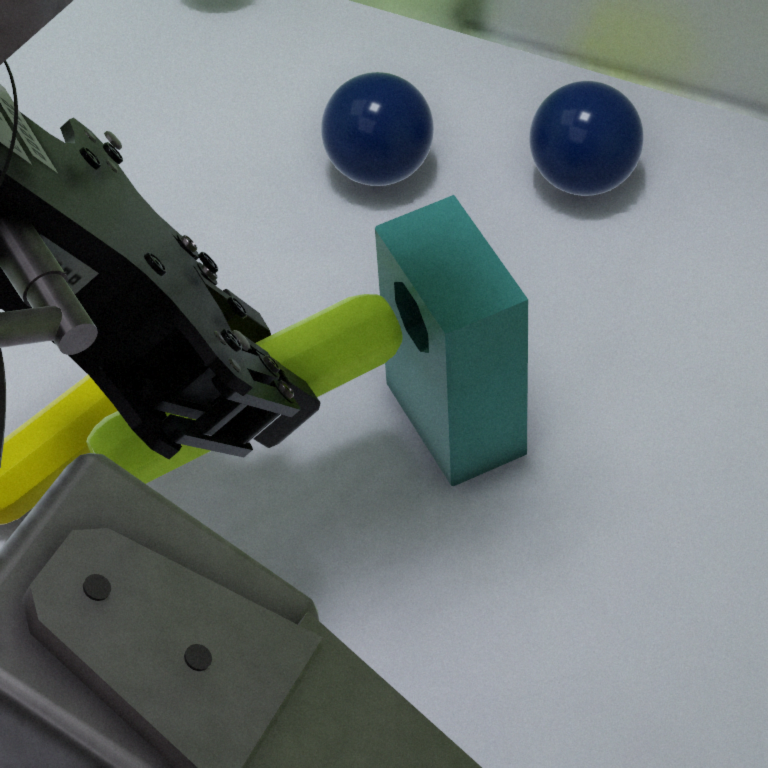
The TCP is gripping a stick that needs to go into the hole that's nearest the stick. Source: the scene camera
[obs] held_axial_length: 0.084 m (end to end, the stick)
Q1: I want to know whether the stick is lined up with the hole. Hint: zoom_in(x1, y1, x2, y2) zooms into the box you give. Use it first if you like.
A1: zoom_in(300, 210, 520, 430)
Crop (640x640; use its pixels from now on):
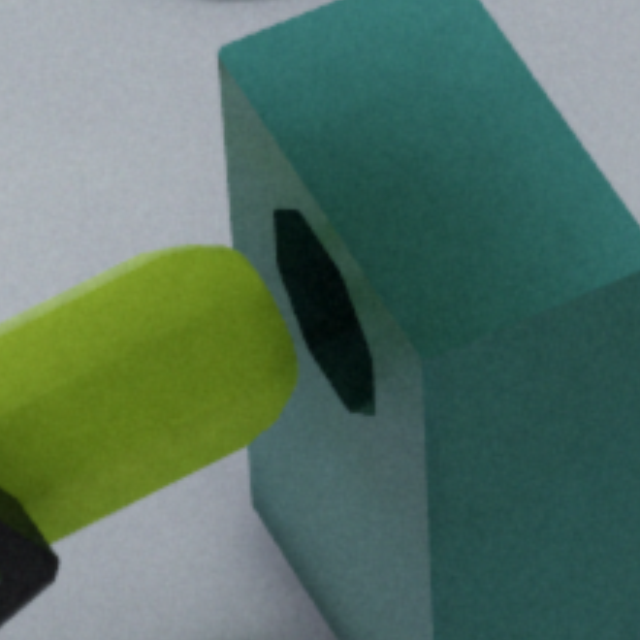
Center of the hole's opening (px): (324, 312)

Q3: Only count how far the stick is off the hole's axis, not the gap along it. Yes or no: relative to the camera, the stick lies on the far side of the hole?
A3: Yes

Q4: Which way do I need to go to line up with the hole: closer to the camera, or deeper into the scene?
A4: Closer to the camera.
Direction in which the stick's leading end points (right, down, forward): [0.87, -0.44, 0.22]
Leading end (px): (262, 315)

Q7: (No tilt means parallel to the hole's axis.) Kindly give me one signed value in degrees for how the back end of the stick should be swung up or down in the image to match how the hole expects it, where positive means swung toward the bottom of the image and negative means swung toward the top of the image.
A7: -4°

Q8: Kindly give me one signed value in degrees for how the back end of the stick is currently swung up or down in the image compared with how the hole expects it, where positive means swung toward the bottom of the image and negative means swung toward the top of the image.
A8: +4°
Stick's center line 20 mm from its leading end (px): (66, 413)
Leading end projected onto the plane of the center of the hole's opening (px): (309, 295)
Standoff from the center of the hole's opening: 4.6 mm
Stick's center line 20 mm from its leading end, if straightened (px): (60, 398)

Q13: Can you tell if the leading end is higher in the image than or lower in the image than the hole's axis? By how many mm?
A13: Higher, 1.8 mm

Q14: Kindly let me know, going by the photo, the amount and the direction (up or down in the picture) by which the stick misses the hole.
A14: Up, 1.8 mm
